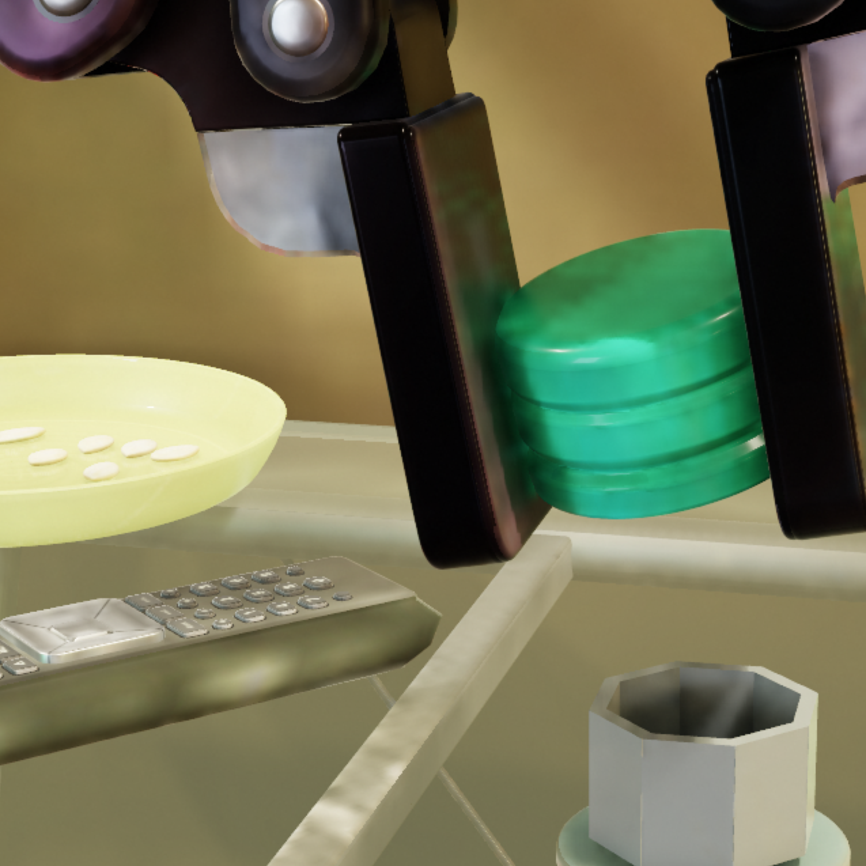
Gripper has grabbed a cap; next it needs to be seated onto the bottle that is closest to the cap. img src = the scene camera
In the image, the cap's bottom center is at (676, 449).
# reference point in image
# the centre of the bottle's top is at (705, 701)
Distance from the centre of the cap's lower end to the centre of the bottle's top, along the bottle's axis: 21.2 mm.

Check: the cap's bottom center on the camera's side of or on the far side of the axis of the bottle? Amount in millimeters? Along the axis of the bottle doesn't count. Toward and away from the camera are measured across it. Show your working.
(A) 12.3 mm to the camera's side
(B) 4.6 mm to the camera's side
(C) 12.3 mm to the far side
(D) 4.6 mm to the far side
Bottom at (676, 449), bottle at (705, 701)
Gap along the axis ≈ 21.2 mm
Pushed straight on, it lands at (673, 681)
Its miss has a component of 19.1 px away from the camera
Scale that way ≈ 4.15 px/mm
Offset = 19.1 / 4.15 = 4.6 mm
Final answer: D
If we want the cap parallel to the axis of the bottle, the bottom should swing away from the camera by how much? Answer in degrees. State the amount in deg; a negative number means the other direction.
-9
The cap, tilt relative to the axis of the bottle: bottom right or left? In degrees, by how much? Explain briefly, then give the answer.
Bottom at (676, 449)
10 mm back along its center line: (649, 344)
If it were straight, that would be at (677, 335)
The difference has a component of 27.8 px left
At about 11.89 px/mm, that's 27.8 / 11.89 = 2.3 mm
Its tail end leans asin(2.3 / 10) = 13° that way, so its bottom points right
Final answer: right, 13 deg
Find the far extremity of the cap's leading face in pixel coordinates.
(672, 391)
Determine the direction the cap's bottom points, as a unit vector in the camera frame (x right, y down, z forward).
[0.25, 0.87, 0.42]
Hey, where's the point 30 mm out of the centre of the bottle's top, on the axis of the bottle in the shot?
(710, 363)
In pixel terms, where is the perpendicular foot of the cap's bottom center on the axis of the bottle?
(708, 464)
